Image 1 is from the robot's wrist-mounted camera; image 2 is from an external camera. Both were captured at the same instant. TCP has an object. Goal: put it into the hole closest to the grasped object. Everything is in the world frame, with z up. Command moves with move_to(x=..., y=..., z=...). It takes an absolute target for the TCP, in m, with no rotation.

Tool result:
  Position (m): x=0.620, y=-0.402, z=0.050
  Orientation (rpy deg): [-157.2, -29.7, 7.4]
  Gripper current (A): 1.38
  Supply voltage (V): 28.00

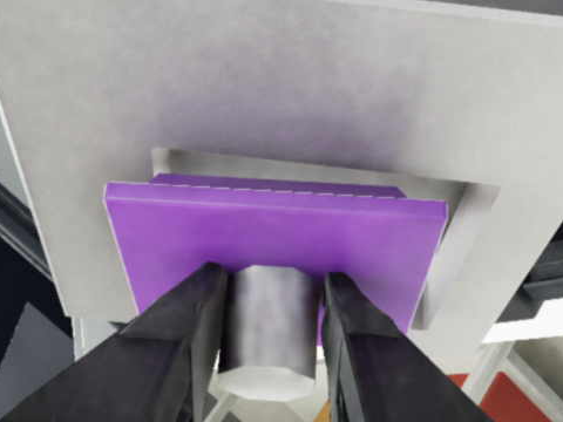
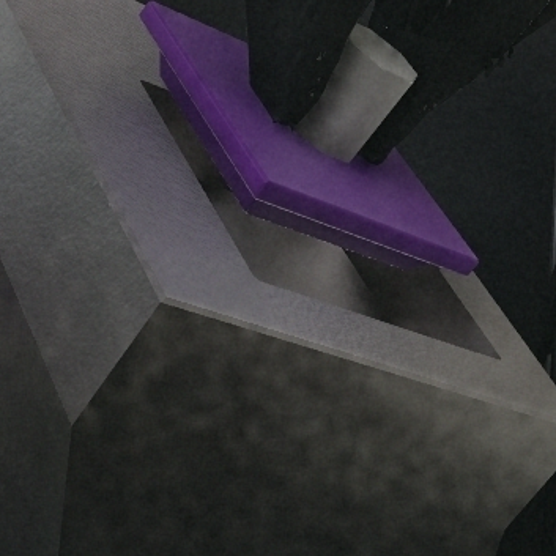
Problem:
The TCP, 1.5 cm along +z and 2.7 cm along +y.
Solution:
move_to(x=0.620, y=-0.375, z=0.065)
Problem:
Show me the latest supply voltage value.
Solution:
28.00 V
